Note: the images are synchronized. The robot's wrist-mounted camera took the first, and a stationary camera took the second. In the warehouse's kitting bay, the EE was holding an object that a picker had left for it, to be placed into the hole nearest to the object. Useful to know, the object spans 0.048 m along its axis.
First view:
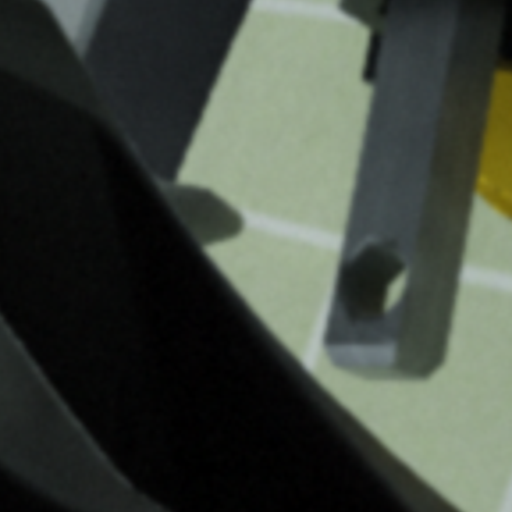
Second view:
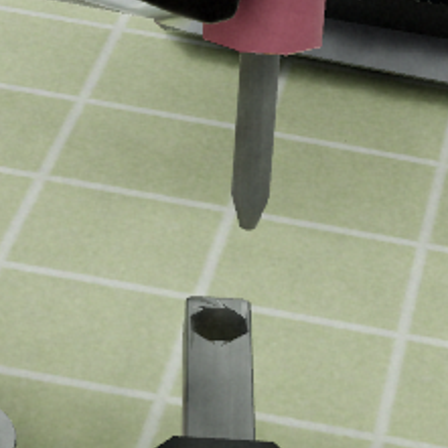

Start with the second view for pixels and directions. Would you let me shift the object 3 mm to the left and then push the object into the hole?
No. Swing the object's rear end 12° toward the viewer, pivoting on its leading end. Then make that move, and push it straight in.
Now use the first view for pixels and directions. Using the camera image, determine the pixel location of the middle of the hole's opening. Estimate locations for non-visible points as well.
[371, 279]
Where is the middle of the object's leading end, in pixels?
[236, 224]
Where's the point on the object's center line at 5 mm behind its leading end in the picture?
[196, 217]
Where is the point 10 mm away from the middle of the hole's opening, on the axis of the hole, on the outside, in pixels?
[301, 246]
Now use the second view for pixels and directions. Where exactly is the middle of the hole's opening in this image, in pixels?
[218, 324]
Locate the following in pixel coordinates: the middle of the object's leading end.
[247, 228]
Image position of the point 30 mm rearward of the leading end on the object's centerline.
[263, 6]
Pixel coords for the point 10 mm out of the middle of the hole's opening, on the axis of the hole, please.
[225, 263]
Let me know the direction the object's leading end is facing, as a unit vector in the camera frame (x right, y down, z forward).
[-0.09, 0.91, 0.40]
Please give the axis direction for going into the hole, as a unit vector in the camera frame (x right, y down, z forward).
[-0.13, 0.81, 0.58]
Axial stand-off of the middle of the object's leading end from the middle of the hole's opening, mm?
16 mm
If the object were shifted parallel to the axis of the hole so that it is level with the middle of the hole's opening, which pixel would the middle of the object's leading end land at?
[237, 326]
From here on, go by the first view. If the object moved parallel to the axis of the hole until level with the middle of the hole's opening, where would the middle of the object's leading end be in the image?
[350, 277]
